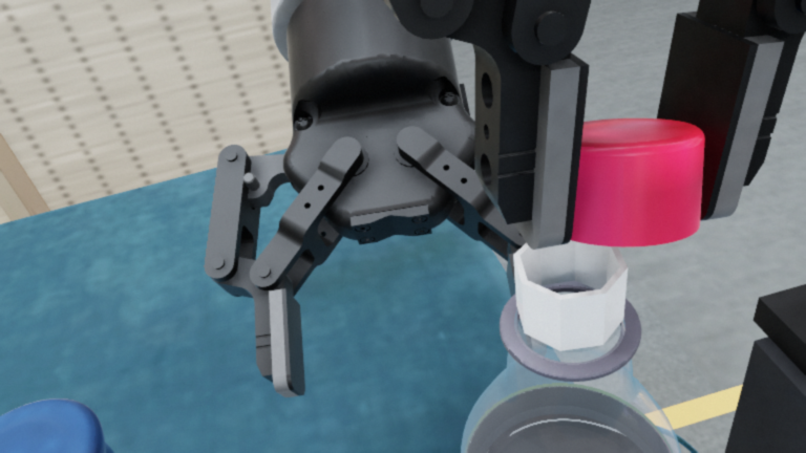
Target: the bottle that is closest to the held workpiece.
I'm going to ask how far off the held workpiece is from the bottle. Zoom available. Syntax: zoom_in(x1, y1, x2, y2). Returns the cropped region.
zoom_in(400, 40, 780, 420)
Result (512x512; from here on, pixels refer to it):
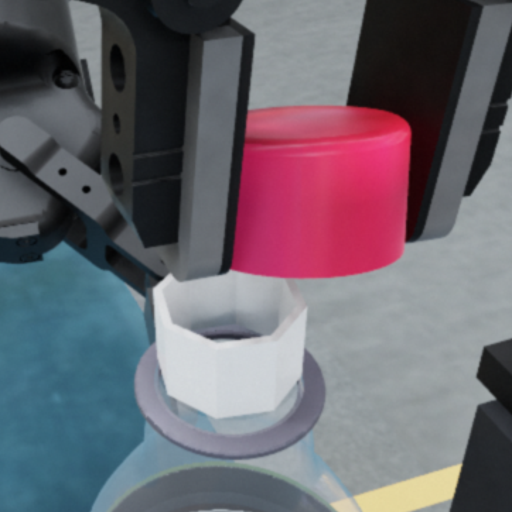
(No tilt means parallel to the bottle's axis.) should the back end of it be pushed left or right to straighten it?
right
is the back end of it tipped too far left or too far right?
left
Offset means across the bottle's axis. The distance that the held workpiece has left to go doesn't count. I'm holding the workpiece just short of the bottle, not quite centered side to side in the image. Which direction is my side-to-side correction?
Leftward.
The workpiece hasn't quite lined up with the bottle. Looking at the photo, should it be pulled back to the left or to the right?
It should be pulled back to the left.
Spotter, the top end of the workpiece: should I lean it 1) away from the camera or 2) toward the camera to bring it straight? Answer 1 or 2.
2
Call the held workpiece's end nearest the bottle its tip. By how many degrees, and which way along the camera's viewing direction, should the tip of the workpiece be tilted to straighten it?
20° away from the camera
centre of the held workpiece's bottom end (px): [296, 244]
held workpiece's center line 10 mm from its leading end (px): [297, 181]
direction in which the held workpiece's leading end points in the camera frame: [0.09, 0.95, 0.31]
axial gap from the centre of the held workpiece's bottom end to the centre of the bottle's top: 11.2 mm
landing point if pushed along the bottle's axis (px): [293, 299]
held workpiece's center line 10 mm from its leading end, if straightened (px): [300, 190]
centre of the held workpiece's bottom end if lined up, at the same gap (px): [228, 243]
